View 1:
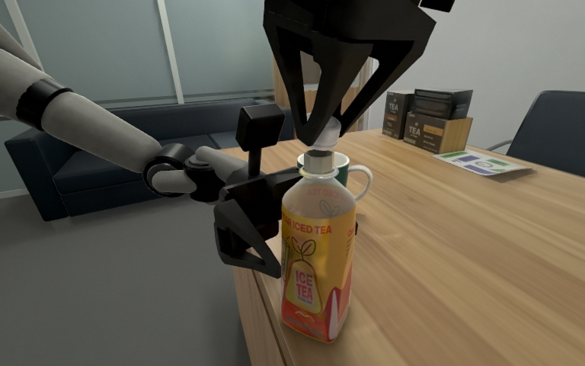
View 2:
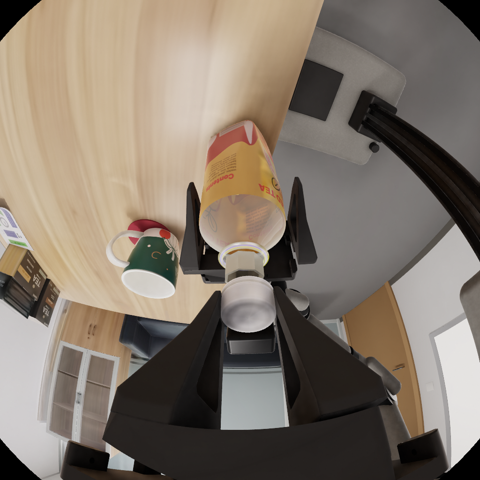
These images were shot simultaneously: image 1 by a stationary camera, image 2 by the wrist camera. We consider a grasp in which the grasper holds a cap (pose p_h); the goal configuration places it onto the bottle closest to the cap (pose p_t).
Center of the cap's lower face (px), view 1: x=317, y=139
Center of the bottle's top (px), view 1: x=319, y=152
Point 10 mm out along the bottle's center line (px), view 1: x=319, y=140
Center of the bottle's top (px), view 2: x=244, y=279
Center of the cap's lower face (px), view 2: x=247, y=295
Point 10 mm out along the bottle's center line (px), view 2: x=244, y=294
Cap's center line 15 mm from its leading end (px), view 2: x=248, y=316
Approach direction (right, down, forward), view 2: [-0.01, -0.75, 0.66]
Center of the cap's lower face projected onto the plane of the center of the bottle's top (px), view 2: x=247, y=279
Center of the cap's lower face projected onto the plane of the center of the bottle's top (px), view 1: x=317, y=153
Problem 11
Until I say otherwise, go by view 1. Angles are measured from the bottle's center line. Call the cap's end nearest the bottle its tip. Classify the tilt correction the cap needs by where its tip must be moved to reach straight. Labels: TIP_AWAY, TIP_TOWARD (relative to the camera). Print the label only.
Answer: TIP_TOWARD
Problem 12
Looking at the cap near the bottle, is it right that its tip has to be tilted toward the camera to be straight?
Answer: Yes
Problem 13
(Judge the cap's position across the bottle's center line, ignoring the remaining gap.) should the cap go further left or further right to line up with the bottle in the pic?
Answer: further right
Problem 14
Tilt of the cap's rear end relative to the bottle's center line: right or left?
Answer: Right
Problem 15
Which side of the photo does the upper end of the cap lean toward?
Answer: The right.
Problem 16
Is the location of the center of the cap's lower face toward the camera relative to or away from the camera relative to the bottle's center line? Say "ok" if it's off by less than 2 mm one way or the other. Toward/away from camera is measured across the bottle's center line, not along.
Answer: ok
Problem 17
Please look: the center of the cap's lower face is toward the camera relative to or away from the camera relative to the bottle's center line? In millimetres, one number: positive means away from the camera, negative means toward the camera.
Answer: -1.1
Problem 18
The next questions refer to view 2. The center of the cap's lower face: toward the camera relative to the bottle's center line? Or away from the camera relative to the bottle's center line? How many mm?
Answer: Away, 0.1 mm
